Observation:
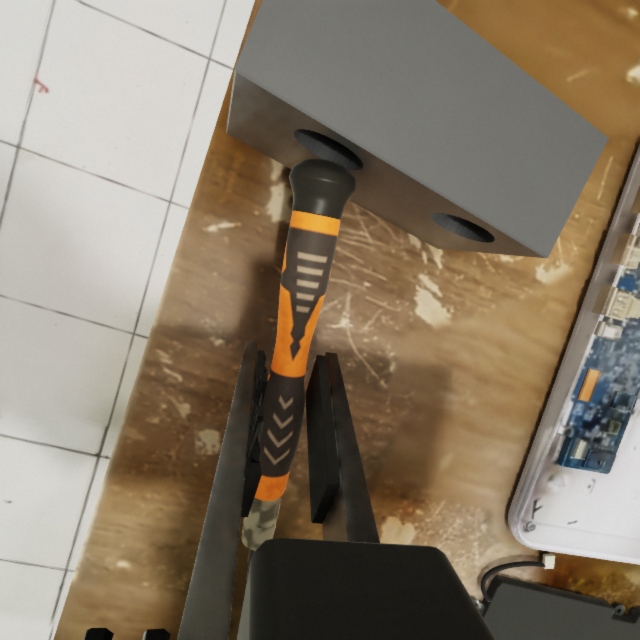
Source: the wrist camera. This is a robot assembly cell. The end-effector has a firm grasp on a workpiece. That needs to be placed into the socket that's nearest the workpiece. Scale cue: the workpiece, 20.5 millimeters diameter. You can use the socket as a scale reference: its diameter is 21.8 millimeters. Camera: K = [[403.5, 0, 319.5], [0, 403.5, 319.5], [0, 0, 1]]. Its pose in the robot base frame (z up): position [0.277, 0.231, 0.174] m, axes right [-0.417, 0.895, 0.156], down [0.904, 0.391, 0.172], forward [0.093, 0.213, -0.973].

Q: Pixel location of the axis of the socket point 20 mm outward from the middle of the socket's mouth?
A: [299, 215]

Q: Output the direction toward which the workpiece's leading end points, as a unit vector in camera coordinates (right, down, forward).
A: [0.19, -0.96, -0.21]

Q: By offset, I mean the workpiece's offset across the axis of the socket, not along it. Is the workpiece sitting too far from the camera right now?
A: Yes

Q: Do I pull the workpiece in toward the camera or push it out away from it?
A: Pull it in toward the camera, 5 mm.

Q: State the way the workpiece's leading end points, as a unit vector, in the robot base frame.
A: [-0.97, -0.25, 0.07]

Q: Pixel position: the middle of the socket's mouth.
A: [328, 150]

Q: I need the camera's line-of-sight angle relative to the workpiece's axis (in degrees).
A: 80.9 degrees

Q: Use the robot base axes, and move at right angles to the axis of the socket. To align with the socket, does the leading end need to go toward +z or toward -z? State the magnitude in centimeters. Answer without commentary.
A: +z, 0.5 cm

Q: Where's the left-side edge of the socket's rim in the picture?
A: [293, 132]

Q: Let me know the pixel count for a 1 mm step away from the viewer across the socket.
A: 1.0

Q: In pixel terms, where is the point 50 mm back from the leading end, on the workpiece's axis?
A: [297, 320]

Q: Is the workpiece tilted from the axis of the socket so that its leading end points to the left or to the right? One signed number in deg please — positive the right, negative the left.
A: -14.2

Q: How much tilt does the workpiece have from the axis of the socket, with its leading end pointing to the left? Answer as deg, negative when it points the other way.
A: 14.2

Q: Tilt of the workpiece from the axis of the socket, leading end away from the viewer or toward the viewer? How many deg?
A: Toward, 5.2 degrees

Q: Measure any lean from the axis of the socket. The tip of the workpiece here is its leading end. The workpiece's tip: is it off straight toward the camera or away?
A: Toward, by 5.2°.

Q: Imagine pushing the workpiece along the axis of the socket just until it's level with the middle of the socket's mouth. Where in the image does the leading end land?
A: [328, 156]

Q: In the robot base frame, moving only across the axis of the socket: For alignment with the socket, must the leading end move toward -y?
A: Yes

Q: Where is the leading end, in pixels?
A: [326, 160]

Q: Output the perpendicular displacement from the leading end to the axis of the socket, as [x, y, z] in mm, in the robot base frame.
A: [0.0, -0.9, 5.0]
